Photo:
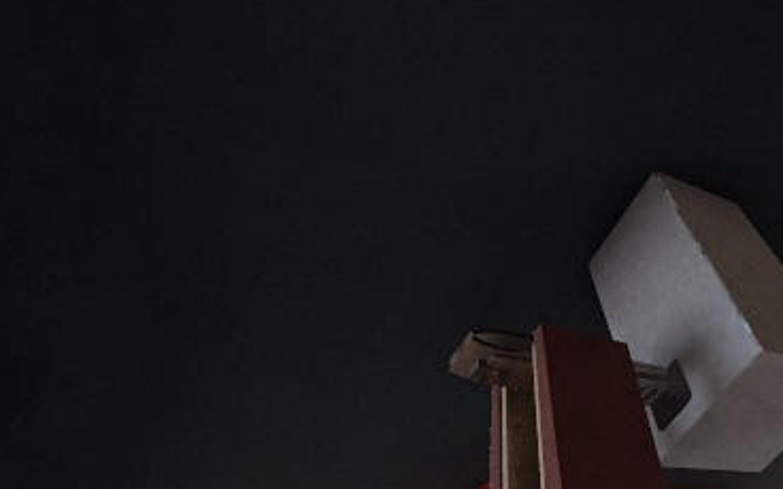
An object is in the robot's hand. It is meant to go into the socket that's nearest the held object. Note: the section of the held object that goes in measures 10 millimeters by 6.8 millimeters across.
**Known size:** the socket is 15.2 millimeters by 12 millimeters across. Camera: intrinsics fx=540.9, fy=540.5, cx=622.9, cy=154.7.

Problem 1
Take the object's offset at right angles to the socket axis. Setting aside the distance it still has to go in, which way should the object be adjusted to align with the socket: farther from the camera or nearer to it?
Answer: Nearer
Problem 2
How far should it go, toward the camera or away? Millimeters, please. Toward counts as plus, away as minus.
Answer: +2 mm
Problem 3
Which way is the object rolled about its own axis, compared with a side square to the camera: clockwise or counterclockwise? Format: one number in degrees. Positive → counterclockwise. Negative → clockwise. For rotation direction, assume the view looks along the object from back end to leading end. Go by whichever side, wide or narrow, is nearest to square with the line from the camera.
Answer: 36
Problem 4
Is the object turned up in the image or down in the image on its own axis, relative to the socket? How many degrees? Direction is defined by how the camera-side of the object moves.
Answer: 6° down
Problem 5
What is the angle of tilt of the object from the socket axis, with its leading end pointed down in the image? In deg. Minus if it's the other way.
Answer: 0
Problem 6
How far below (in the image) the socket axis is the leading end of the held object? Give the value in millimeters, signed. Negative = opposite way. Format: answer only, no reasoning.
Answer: -2
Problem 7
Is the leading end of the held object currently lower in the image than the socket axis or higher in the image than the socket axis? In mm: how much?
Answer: 2 mm higher
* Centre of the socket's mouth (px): (668, 395)
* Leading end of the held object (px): (657, 386)
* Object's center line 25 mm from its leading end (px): (576, 374)
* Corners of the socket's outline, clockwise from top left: (676, 356), (694, 397), (660, 434), (645, 393)
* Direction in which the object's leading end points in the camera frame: [0.80, 0.33, 0.50]
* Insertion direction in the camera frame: [0.80, 0.33, 0.50]
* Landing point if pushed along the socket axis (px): (665, 387)
